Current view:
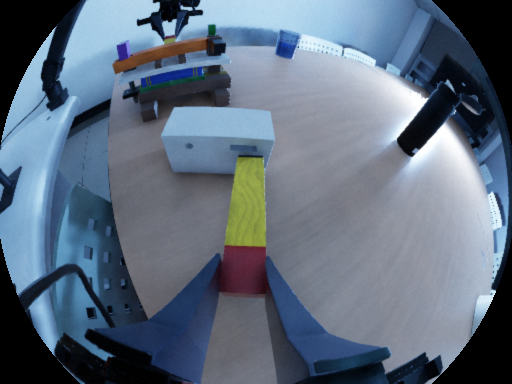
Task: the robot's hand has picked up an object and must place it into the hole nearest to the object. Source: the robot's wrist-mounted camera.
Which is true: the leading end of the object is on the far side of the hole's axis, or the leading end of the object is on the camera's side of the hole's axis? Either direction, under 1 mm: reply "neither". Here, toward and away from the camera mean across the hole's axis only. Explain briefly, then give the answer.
Leading end at (250, 155), hole at (243, 148)
Gap along the axis ≈ 5.0 mm
Pushed straight in, it lands at (250, 152)
Its miss has a component of 4.0 px away from the camera
Scale that way ≈ 0.67 px/mm
Offset = 4.0 / 0.67 = 6.0 mm
Answer: far side
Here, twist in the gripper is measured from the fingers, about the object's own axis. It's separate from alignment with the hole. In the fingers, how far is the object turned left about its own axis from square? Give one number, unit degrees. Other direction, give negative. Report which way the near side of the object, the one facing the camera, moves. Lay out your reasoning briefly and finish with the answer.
Across its leading end, its midline runs from (238, 155) to (262, 156)
Square in the fingers, that would run from (238, 155) to (262, 156)
So it's rolled about 0°
Answer: 0
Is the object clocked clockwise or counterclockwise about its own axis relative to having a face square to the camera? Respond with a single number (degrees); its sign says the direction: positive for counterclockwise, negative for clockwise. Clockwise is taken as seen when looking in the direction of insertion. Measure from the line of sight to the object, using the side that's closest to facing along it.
3
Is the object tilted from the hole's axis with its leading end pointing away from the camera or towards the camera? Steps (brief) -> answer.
If it were straight, the object would be seen about 48° from end-on
It's seen about 37° from end-on
Its tail end leans 48 - 37 = 11° towards the camera, so its leading end points away from the camera
Answer: away
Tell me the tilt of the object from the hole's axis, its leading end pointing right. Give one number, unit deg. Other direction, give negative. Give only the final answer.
4
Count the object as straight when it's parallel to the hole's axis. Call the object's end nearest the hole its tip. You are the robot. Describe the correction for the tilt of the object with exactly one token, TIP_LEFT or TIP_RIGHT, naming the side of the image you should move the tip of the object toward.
TIP_LEFT
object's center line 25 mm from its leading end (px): (249, 172)
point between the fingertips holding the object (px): (244, 263)
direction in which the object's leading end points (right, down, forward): [0.02, -0.75, 0.66]
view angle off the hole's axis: 46°
